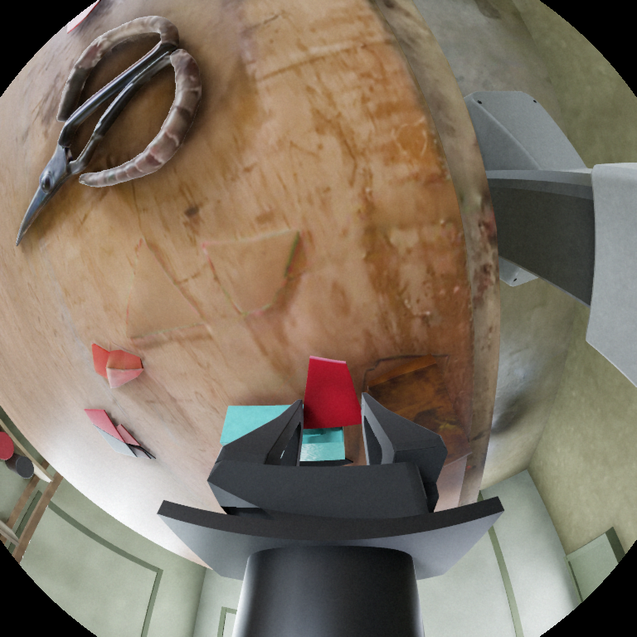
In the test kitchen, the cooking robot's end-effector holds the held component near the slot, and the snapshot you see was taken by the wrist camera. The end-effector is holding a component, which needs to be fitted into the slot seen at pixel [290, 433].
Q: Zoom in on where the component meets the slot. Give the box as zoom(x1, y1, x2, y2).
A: zoom(180, 270, 460, 550)
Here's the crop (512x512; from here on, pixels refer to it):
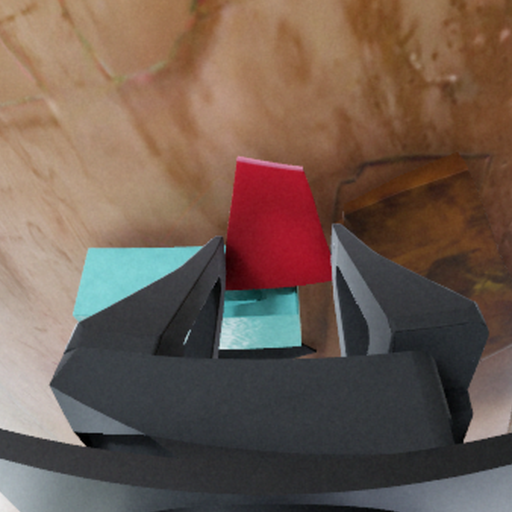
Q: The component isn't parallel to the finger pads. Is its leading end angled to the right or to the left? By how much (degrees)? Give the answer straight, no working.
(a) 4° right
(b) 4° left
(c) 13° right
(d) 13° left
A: a
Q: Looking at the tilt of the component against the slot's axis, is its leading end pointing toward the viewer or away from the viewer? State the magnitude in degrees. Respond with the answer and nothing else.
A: toward, 21°
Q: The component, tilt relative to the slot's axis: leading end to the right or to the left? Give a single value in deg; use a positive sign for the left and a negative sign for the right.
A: 5
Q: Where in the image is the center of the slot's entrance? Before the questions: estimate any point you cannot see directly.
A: [202, 299]
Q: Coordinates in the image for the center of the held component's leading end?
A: [279, 287]
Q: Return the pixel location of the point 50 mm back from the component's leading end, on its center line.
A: [265, 161]
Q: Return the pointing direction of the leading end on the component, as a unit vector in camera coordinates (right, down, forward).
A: [0.11, 0.95, 0.28]
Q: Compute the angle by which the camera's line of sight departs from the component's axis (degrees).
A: 50°
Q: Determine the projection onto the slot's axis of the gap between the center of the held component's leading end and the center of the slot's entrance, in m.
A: 0.0044 m
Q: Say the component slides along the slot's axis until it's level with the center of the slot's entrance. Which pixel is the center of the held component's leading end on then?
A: [280, 292]
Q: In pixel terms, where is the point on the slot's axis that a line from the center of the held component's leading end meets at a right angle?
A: [199, 293]
